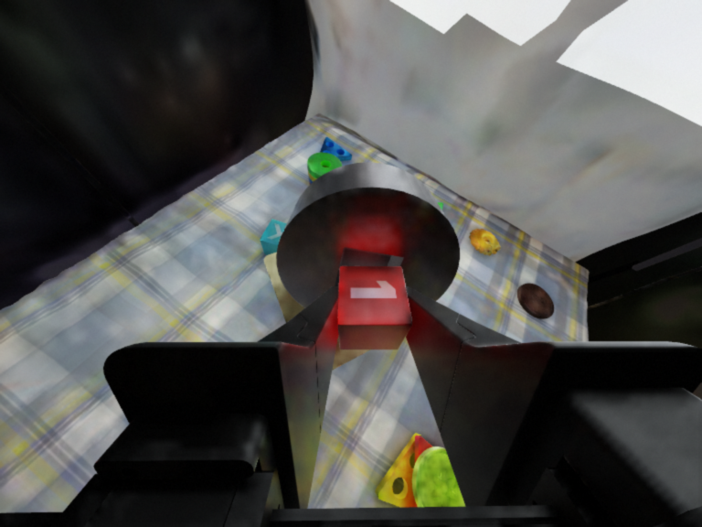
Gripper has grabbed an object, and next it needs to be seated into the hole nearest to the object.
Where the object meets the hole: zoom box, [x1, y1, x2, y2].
[310, 210, 440, 340]
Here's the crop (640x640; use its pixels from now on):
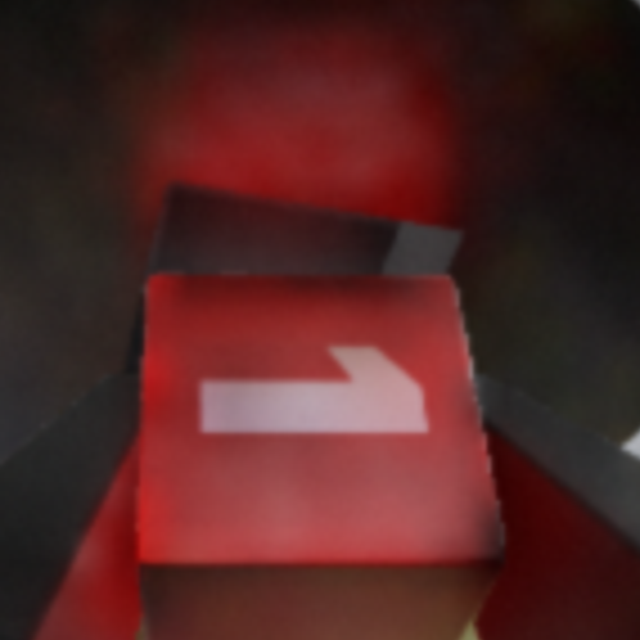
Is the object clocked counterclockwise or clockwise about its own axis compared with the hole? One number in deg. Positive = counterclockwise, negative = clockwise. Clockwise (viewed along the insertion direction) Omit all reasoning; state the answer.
11
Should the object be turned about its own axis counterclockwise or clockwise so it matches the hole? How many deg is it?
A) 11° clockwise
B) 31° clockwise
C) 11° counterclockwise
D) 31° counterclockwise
A
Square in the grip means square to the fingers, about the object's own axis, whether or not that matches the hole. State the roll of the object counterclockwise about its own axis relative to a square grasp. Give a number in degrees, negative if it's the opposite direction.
0
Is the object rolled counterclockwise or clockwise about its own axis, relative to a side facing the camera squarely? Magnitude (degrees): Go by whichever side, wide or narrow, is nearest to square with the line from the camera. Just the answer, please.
Clockwise, 7°
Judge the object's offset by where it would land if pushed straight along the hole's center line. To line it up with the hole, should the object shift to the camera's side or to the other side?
the camera's side
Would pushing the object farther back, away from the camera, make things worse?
Yes
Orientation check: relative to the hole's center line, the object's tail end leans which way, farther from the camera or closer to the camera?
Farther
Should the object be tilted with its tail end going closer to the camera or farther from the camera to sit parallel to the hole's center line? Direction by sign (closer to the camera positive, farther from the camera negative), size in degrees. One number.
11
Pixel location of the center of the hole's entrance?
(279, 318)
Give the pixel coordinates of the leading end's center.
(289, 359)
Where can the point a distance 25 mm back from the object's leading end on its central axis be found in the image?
(304, 587)
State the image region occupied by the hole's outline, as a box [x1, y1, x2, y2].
[118, 179, 465, 432]
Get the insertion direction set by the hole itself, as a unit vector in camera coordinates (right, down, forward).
[0.02, -0.65, 0.76]
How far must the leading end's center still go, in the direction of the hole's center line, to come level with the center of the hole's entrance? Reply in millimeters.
4 mm
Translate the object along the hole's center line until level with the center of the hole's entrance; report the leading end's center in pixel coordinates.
(287, 336)
